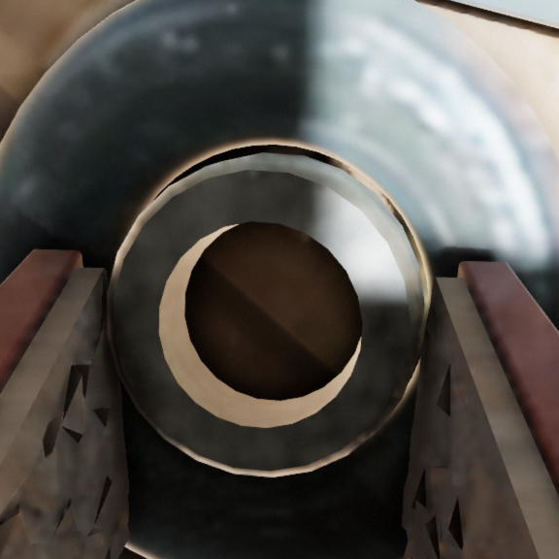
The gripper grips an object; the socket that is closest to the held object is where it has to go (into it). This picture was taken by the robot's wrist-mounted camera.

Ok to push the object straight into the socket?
Yes. It's lined up and straight, so push it straight in.
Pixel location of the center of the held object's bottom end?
(273, 311)
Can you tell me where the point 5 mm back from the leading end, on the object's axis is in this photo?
(265, 321)
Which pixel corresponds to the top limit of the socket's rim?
(261, 94)
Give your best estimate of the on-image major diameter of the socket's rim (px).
419 px
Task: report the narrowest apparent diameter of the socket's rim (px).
402 px
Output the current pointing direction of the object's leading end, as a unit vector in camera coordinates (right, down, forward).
[0.09, -0.32, 0.94]
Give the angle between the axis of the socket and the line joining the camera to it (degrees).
11 deg
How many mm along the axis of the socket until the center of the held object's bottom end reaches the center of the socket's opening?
Can't tell exactly when looking along the axis: probably 0 to 10 mm. A look from the side would help.
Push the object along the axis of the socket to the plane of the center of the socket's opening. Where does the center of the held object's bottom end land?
(278, 306)
